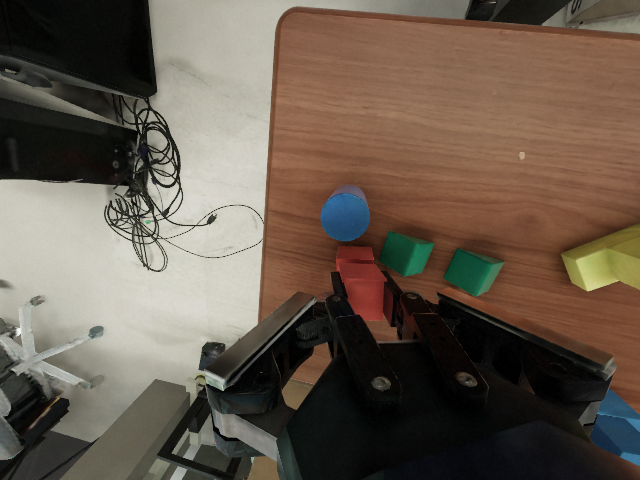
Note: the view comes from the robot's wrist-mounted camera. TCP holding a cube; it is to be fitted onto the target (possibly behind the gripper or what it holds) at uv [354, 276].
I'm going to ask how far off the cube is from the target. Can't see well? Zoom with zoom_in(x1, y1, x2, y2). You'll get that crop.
zoom_in(310, 240, 410, 340)
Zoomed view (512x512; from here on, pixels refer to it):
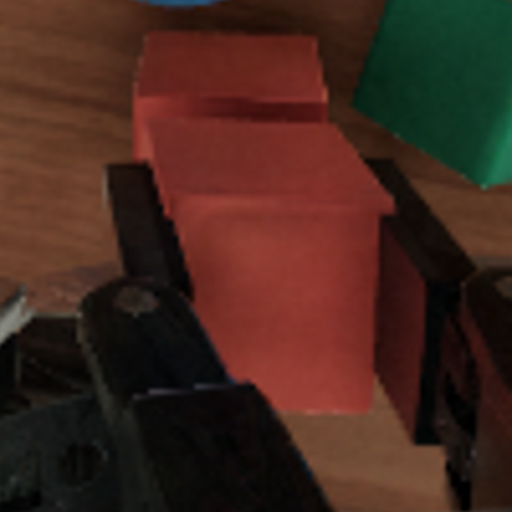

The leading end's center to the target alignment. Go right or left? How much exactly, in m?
0.0007 m left

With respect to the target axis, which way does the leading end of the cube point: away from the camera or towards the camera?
away

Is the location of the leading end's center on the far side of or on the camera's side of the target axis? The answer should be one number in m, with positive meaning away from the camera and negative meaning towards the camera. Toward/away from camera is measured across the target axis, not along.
0.0014

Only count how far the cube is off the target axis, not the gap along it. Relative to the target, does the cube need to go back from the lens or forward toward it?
Forward toward the lens, 1.4 mm.

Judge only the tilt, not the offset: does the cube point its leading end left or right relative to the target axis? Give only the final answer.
left

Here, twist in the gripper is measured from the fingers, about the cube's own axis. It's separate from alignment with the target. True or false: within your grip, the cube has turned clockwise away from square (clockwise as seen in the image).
True

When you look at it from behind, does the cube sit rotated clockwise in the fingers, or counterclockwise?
clockwise

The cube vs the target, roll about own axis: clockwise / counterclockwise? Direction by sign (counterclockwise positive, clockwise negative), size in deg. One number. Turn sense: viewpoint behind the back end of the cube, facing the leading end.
-3.9

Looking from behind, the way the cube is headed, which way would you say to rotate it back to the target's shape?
Counterclockwise.

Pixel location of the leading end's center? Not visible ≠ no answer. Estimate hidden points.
(230, 213)

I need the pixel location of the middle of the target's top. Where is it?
(226, 186)

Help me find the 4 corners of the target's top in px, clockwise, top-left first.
(131, 93), (329, 100), (320, 277), (132, 266)

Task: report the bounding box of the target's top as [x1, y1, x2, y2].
[131, 93, 329, 277]

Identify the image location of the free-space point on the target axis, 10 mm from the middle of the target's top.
(226, 217)

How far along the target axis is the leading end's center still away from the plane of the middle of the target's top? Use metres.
0.0059 m

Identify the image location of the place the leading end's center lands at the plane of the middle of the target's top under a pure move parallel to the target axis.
(231, 195)
